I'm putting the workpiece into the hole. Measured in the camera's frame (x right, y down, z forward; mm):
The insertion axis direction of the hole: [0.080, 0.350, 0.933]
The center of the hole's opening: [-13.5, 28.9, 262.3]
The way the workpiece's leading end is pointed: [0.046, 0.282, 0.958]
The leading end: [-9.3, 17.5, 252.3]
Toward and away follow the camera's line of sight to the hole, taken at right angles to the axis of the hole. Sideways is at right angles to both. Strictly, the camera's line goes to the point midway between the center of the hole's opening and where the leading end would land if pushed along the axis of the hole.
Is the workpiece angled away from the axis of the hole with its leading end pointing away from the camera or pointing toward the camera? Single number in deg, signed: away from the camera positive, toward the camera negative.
5
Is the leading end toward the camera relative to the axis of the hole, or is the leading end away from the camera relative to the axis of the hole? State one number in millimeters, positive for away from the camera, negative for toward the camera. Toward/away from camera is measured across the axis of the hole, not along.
4.3
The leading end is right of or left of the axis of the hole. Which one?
Right
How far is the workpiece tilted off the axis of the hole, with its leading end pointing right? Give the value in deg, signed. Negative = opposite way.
0
